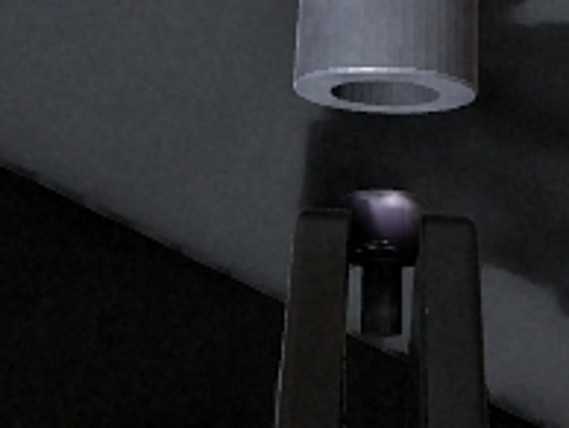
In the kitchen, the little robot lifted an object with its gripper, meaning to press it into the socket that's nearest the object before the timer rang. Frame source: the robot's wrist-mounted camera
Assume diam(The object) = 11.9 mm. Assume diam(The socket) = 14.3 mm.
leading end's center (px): [383, 196]
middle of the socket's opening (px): [385, 93]
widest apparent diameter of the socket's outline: 111 px
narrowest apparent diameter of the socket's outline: 25 px
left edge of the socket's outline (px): [329, 91]
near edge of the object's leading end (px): [383, 187]
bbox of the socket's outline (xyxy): [329, 80, 440, 105]
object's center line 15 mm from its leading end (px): [381, 325]
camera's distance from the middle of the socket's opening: 15.0 cm
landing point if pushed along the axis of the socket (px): [386, 98]
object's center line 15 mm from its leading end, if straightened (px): [379, 325]
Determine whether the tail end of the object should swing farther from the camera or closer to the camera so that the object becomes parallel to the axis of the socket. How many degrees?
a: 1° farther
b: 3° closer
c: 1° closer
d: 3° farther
d
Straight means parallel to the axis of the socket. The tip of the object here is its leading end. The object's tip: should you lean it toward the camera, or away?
toward
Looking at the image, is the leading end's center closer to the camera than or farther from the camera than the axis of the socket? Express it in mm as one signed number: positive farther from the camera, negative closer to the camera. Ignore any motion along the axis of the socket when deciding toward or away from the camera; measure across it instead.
2.4
